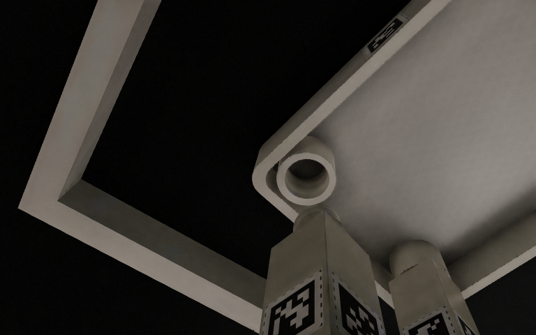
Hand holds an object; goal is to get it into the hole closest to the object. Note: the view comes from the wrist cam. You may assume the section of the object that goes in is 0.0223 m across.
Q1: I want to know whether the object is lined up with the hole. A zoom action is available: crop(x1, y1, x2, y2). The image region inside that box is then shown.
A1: crop(180, 55, 460, 335)
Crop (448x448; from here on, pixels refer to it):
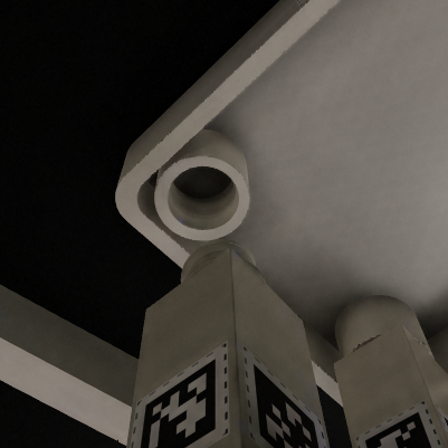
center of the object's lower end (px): (222, 266)
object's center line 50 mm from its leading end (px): (225, 374)
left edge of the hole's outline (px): (167, 198)
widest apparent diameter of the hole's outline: 70 px
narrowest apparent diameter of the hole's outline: 63 px
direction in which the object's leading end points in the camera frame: [0.09, -0.40, 0.91]
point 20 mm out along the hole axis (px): (201, 227)
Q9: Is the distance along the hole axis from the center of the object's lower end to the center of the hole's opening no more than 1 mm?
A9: no
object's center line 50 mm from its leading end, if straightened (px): (223, 379)
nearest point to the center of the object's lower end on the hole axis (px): (201, 248)
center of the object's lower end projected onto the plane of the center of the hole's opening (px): (221, 215)
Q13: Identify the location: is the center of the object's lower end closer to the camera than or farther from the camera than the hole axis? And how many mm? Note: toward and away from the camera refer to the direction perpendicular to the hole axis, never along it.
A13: farther, 6 mm
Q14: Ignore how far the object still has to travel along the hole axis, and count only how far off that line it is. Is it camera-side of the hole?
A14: No.
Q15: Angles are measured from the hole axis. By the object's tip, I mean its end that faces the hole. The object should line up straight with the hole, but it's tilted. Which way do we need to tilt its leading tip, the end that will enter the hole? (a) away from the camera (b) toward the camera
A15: b
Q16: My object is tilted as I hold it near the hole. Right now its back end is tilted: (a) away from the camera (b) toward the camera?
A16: b
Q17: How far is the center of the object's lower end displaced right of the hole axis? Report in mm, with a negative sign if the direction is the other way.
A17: 6
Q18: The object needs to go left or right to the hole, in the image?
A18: Left
